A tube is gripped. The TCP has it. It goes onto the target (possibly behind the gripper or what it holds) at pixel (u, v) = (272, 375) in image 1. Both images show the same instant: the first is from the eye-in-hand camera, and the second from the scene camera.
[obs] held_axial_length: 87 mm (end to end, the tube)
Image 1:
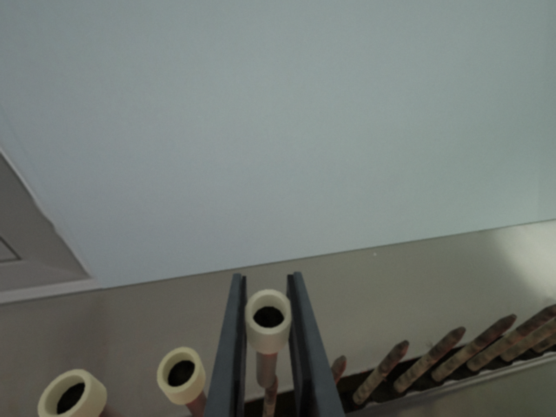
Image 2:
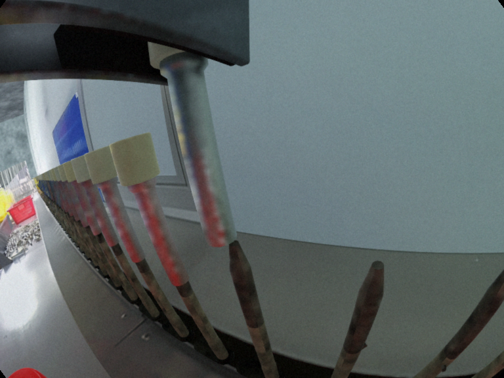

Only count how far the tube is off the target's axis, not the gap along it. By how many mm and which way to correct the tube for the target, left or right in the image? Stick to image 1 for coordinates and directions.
4.5 mm right
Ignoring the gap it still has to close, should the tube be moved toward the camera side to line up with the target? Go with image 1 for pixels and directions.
No
